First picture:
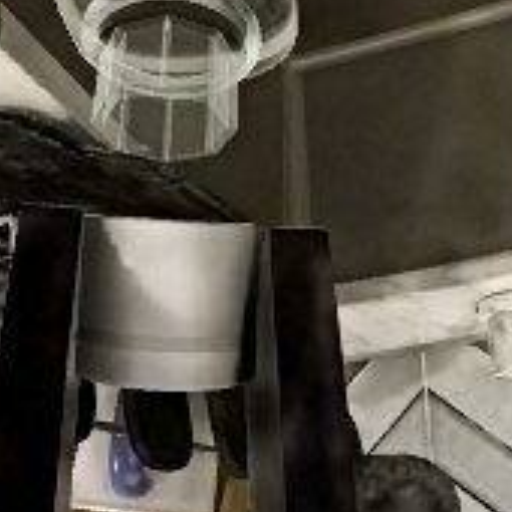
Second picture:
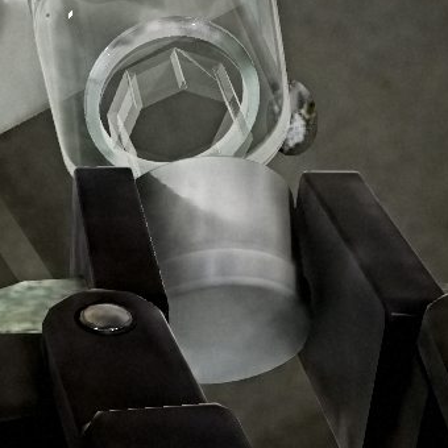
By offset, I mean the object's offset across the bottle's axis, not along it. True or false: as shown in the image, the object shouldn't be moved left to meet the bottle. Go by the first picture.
False

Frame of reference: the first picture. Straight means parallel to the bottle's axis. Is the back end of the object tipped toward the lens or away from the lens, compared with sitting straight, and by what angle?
Away from the lens, 24°

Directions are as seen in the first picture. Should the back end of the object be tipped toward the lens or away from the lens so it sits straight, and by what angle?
Toward the lens, 24°

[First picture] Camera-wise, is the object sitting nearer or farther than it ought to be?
farther
